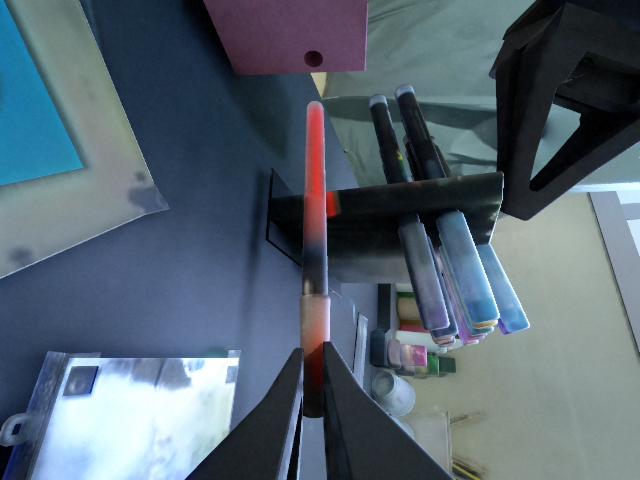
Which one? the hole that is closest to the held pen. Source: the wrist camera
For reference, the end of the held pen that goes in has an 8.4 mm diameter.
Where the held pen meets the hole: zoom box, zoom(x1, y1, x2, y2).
zoom(280, 30, 420, 170)
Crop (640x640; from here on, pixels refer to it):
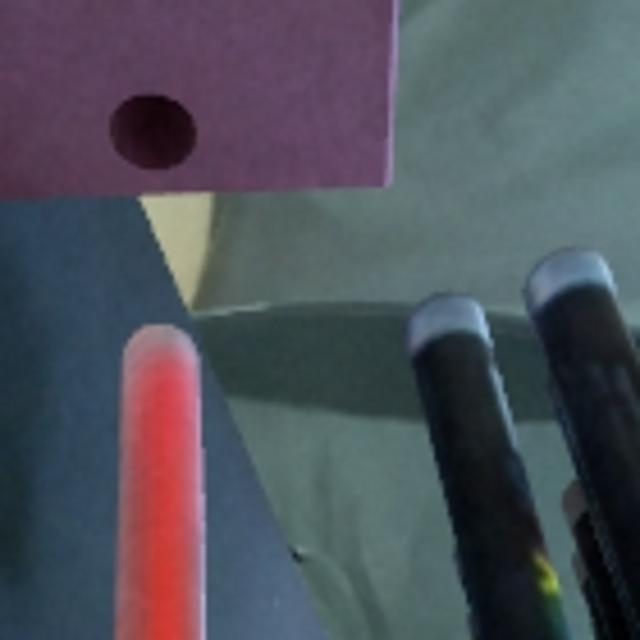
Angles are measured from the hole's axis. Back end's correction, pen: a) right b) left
b
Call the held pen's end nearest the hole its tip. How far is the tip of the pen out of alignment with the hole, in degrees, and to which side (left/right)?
4 degrees, left
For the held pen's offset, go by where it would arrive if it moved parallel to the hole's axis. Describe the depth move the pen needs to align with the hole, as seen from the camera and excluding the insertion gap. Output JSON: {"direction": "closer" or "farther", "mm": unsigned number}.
{"direction": "closer", "mm": 2.3}
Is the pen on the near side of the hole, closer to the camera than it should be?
No
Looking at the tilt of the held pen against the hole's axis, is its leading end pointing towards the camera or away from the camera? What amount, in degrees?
Away, 1°
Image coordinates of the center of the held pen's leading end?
[160, 344]
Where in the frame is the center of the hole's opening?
[152, 133]
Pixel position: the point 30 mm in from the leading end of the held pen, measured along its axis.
[160, 596]
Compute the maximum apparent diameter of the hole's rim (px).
88 px
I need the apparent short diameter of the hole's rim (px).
75 px
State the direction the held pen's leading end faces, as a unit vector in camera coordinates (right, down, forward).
[0.00, -0.95, 0.32]
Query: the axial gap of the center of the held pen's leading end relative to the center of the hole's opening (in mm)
25.3 mm
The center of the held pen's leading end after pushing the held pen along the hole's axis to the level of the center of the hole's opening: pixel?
[177, 155]
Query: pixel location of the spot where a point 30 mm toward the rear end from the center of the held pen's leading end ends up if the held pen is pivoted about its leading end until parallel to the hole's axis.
[138, 597]
